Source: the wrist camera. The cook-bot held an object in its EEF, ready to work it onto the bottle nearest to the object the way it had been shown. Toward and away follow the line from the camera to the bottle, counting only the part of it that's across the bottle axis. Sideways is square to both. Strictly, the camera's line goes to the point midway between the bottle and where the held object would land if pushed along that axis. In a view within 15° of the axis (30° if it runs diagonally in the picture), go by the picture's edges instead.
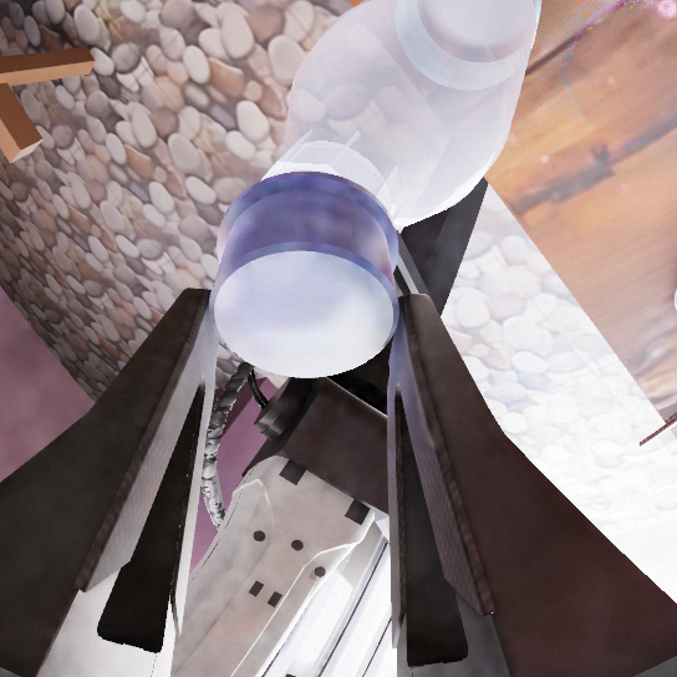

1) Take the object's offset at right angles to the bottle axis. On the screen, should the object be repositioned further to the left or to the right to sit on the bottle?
It should be repositioned further to the left.
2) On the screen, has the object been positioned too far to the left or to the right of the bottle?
It has been positioned too far to the right.
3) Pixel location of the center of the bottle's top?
(312, 221)
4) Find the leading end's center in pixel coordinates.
(307, 248)
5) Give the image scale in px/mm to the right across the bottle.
5.1
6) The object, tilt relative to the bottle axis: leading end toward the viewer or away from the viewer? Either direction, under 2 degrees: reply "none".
Away
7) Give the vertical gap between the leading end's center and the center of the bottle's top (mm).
7.3 mm
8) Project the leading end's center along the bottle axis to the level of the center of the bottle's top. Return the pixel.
(323, 227)
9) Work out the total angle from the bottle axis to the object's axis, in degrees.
23 degrees
